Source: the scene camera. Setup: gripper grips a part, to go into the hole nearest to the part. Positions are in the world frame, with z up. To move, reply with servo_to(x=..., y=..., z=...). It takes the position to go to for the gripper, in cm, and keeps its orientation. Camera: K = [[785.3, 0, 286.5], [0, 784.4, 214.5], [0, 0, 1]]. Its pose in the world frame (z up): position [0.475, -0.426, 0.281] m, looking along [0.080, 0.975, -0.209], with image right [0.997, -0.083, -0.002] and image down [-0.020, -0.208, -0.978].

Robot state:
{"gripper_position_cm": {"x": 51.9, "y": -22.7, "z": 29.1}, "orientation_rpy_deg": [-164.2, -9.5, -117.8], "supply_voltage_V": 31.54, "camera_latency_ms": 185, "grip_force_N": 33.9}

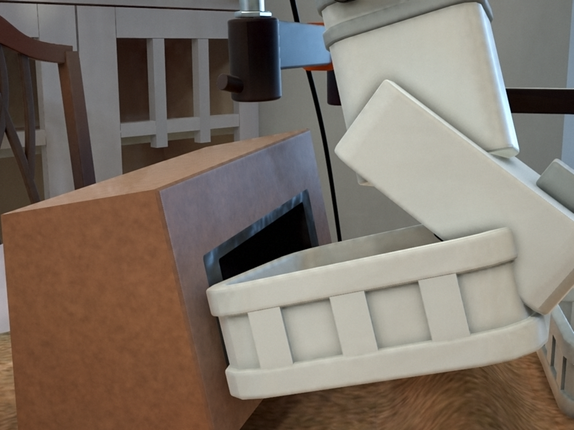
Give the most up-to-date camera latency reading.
185 ms

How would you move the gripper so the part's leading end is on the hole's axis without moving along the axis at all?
servo_to(x=52.9, y=-19.9, z=29.6)
